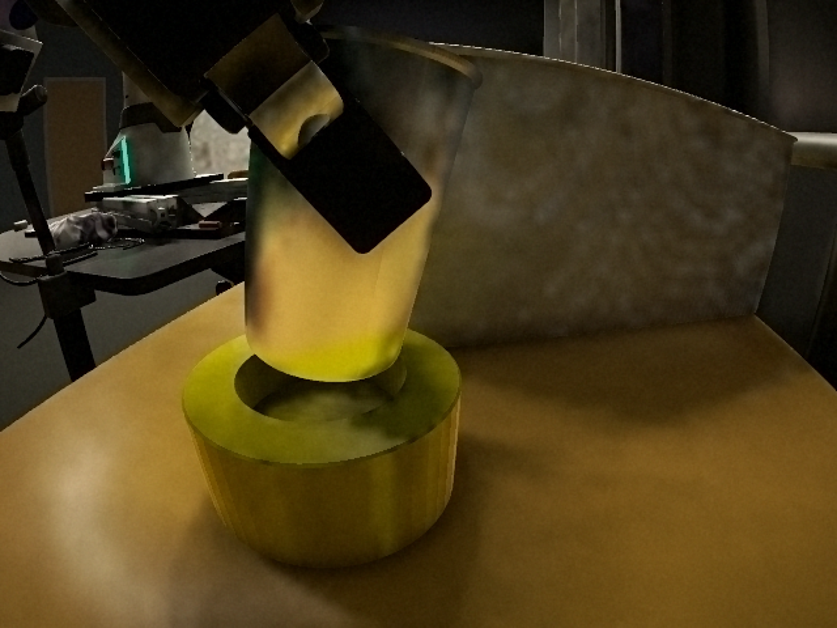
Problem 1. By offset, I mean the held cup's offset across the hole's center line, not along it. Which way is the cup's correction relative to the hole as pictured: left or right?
Left
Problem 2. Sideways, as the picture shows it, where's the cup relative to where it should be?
Too far right
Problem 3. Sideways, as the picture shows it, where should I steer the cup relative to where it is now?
Further left
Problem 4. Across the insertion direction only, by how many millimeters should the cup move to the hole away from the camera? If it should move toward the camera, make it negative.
-7.7 mm
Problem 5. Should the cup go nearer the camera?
Yes
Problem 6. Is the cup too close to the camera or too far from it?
Too far
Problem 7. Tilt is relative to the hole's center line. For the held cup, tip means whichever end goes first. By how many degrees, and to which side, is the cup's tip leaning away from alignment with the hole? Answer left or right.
10 degrees, left
